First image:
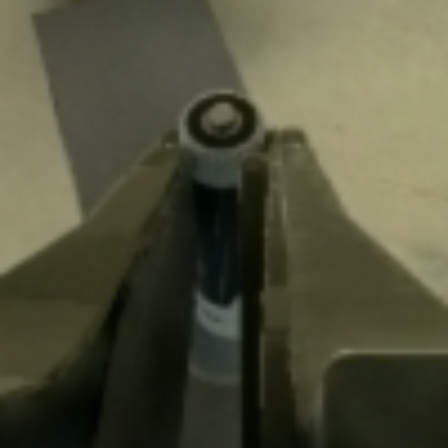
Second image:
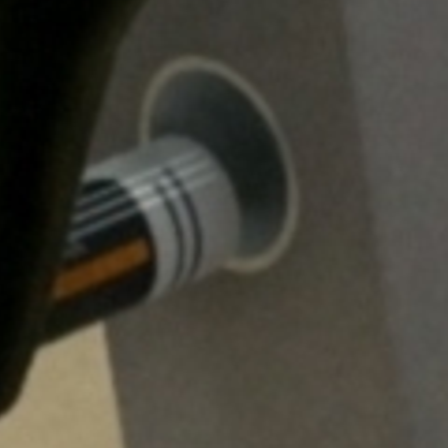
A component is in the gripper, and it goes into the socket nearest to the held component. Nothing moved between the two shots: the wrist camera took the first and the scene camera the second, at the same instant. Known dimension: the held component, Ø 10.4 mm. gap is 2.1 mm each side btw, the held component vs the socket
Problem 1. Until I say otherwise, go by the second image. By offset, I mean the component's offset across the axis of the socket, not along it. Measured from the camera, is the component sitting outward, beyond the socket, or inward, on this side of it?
Outward
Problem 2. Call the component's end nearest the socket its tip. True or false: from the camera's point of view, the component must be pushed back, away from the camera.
False
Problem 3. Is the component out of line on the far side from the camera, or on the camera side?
On the far side from the camera, 2.3 mm.
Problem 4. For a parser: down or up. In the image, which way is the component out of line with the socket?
down
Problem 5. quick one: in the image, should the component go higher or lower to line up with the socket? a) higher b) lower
a
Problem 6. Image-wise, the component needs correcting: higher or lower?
Higher
